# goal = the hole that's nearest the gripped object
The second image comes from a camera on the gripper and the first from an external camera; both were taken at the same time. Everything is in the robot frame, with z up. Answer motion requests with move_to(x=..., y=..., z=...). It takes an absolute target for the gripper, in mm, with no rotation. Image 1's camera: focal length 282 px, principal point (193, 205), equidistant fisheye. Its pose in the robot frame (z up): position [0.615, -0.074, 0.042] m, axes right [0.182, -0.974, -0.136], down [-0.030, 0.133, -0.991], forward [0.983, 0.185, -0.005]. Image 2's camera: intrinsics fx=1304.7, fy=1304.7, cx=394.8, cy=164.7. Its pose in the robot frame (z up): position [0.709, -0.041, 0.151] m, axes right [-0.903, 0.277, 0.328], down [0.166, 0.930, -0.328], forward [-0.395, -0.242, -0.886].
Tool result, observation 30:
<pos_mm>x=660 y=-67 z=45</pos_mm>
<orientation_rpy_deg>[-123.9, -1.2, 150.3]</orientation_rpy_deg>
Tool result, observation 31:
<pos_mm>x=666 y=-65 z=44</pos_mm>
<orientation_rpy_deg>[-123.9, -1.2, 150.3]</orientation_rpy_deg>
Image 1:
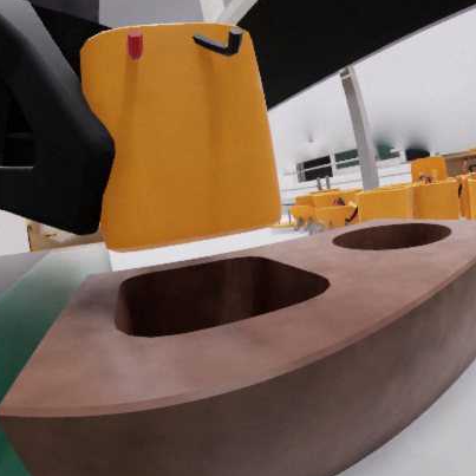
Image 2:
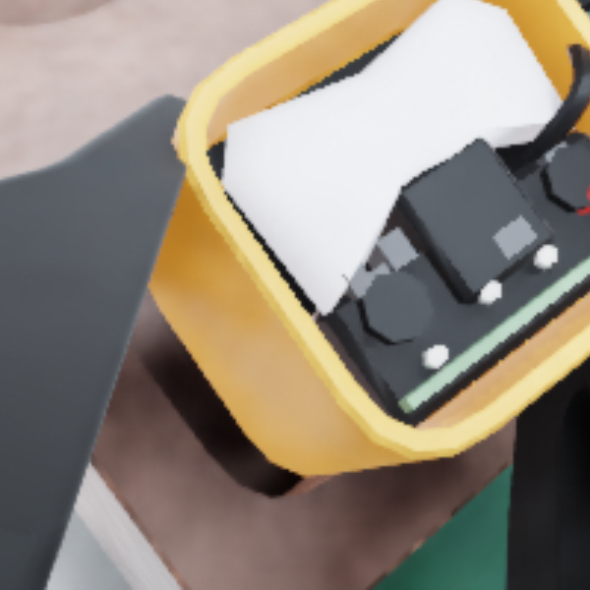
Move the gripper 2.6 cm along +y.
move_to(x=666, y=-39, z=44)

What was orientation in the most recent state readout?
[-123.9, -1.2, 150.3]

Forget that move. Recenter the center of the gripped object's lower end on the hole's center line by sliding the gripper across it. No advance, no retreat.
move_to(x=665, y=-68, z=44)

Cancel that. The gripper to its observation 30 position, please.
move_to(x=660, y=-67, z=45)
